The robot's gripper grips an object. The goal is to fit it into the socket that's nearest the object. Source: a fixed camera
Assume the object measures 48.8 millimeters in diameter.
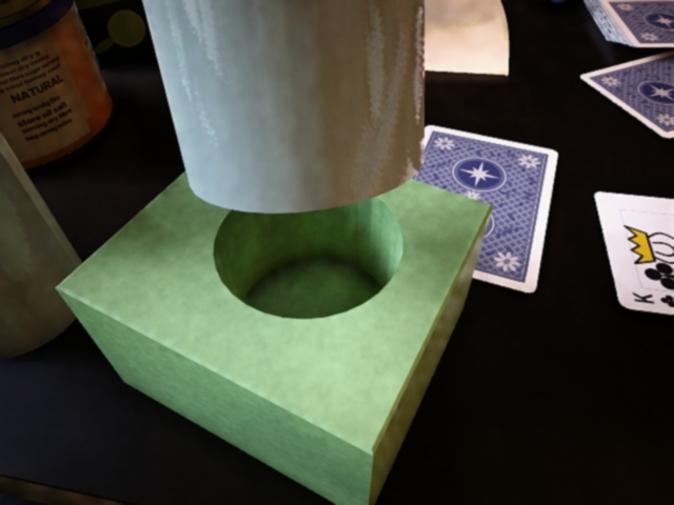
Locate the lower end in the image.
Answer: (306, 161)
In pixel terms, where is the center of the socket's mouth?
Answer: (308, 239)
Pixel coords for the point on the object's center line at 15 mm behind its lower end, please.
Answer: (297, 88)
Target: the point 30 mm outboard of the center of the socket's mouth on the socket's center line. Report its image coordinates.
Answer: (299, 148)
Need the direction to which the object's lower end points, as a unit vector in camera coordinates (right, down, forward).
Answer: [0.09, 0.86, 0.51]
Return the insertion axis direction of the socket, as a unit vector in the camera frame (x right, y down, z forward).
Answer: [0.02, 0.65, 0.76]
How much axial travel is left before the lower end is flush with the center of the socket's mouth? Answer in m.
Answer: 0.0313 m
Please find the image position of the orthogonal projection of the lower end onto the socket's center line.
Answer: (299, 143)
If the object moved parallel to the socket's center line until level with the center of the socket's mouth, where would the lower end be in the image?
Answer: (314, 257)
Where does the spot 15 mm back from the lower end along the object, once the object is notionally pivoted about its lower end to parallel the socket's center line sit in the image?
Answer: (301, 98)
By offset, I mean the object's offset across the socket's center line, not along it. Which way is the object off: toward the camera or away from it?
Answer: Toward the camera, 6.3 mm.
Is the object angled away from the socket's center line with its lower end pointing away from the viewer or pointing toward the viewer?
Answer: Toward
